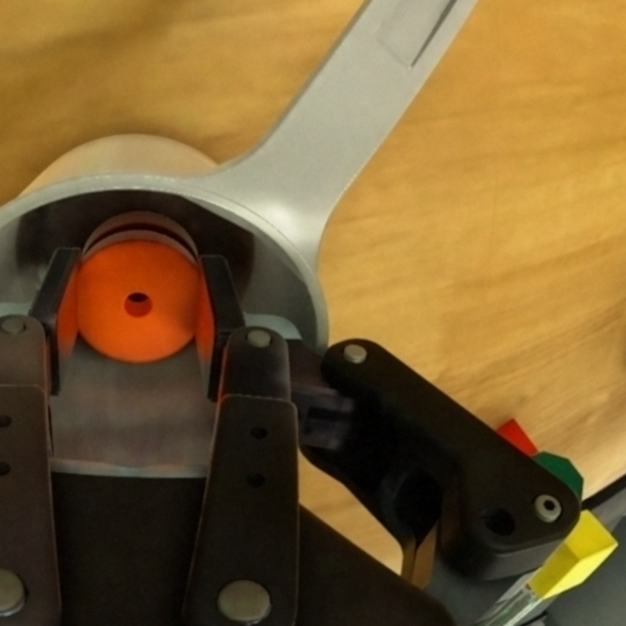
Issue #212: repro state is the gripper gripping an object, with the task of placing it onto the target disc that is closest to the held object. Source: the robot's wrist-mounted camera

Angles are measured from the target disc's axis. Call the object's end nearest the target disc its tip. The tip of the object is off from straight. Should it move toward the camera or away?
toward
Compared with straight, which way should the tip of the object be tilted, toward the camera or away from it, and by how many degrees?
Toward the camera, 7°
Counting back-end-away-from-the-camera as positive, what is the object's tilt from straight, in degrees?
-7 degrees
